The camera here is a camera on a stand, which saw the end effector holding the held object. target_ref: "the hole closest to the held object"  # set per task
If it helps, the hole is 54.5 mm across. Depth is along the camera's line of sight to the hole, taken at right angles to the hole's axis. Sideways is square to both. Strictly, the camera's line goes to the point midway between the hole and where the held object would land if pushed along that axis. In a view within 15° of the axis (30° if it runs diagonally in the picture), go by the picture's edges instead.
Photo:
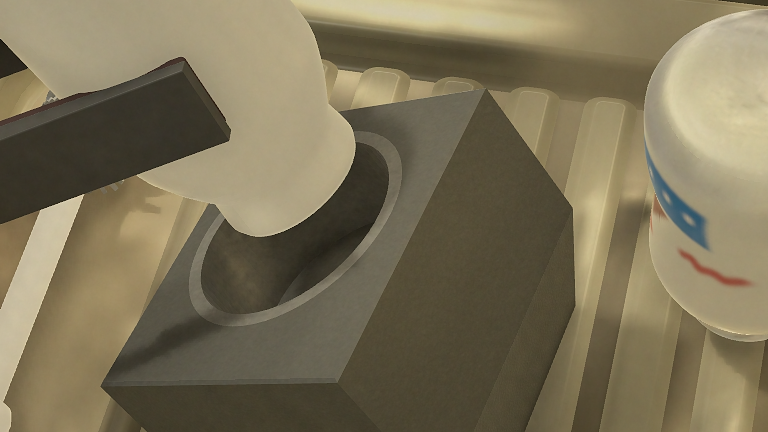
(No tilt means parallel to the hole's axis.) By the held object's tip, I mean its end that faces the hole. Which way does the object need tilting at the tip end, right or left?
Left
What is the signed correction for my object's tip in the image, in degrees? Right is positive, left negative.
-2°
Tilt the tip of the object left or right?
Left
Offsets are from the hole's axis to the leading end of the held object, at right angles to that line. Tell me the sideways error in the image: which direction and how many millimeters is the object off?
Right, 7.4 mm
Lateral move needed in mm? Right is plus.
-7.4 mm
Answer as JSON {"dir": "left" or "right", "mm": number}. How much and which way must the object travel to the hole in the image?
{"dir": "left", "mm": 7.4}
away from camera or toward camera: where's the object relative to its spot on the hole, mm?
away from camera, 1.4 mm
